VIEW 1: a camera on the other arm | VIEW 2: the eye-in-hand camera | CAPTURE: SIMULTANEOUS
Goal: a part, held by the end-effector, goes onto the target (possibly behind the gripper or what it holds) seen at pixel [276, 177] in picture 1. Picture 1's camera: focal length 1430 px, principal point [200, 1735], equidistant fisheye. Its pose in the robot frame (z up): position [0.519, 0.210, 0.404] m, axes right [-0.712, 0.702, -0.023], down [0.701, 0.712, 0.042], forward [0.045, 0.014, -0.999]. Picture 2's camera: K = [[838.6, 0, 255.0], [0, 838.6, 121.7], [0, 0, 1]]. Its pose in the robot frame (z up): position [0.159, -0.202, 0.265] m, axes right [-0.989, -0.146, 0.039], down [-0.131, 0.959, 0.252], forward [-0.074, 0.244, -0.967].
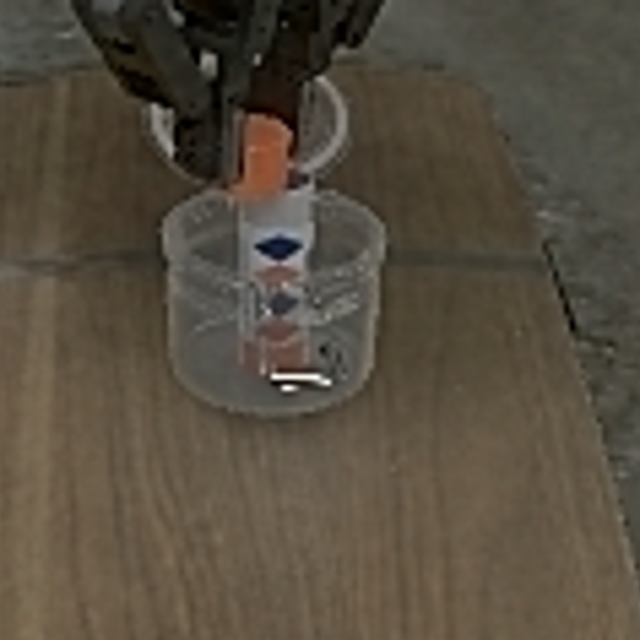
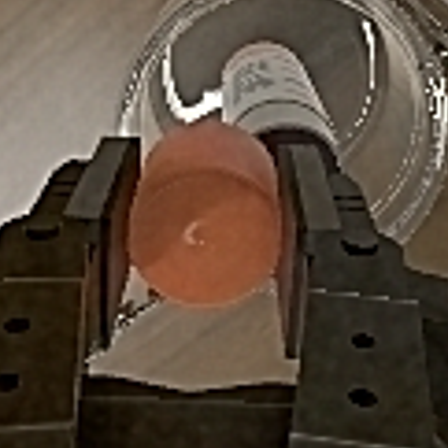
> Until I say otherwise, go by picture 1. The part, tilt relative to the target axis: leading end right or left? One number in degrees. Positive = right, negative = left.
-3
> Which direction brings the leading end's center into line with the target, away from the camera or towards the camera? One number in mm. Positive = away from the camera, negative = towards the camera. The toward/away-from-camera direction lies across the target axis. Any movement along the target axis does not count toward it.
+12.1
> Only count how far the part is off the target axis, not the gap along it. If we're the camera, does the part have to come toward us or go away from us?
away from us
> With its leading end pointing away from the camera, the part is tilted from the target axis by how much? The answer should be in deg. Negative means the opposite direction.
+3
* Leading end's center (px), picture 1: [246, 180]
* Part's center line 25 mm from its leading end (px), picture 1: [249, 129]
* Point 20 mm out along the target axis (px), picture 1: [277, 136]
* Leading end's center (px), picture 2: [209, 185]
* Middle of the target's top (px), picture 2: [286, 181]
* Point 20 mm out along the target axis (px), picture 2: [294, 216]
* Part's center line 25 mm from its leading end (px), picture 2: [204, 242]
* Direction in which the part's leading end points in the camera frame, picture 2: [-0.02, -0.32, 0.95]
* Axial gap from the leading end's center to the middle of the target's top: 5.3 mm
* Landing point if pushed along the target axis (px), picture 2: [209, 176]
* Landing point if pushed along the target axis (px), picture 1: [246, 191]
